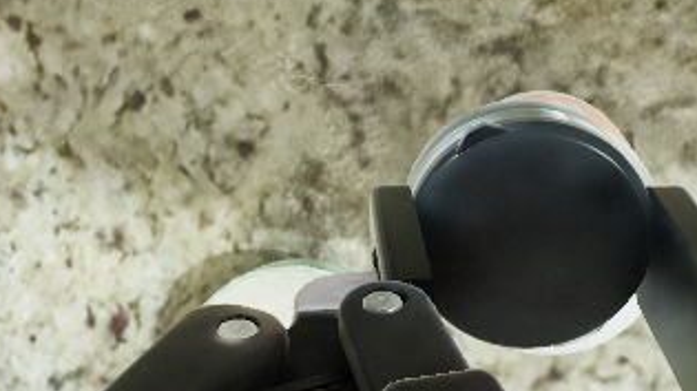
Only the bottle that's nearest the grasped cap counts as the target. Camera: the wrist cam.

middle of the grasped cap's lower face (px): (517, 208)
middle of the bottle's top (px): (542, 264)
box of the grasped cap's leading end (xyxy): [402, 98, 634, 312]
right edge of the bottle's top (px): (632, 268)
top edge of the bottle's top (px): (544, 178)
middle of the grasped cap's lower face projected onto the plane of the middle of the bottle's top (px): (519, 198)
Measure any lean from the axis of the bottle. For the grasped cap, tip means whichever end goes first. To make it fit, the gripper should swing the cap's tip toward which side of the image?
Right
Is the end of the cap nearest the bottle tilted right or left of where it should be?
left
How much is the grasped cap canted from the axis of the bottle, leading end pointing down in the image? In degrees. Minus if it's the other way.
-12
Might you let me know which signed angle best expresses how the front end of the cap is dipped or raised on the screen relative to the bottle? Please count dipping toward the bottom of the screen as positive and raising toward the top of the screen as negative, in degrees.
-12°
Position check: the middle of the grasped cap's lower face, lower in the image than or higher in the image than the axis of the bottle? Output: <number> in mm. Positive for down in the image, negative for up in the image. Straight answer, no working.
-12
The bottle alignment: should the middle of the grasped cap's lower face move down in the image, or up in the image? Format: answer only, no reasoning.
down
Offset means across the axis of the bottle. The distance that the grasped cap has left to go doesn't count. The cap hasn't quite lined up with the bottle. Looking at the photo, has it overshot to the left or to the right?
It has overshot to the left.
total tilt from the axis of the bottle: 16°
